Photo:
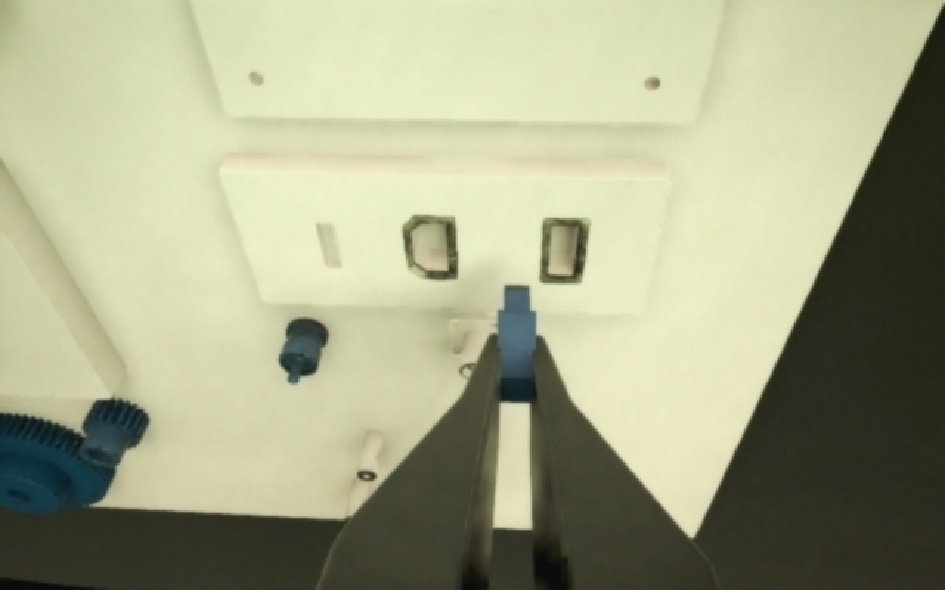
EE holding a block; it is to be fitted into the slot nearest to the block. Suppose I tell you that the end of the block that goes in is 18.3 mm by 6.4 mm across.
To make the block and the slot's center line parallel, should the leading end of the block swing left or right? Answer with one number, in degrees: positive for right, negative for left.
1.1
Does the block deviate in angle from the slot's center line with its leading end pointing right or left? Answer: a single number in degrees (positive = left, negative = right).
1.1
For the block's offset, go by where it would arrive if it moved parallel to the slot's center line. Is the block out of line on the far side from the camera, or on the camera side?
On the far side from the camera, 2 mm.
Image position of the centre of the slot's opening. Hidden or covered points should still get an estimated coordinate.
(562, 252)
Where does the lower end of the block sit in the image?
(516, 310)
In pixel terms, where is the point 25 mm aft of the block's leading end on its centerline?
(515, 387)
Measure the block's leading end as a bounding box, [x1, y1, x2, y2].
[503, 284, 529, 333]
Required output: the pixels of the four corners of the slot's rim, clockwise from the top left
(551, 225), (579, 226), (573, 278), (547, 277)
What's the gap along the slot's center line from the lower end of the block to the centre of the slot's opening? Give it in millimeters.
20 mm
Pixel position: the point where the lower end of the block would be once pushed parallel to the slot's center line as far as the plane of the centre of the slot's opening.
(517, 257)
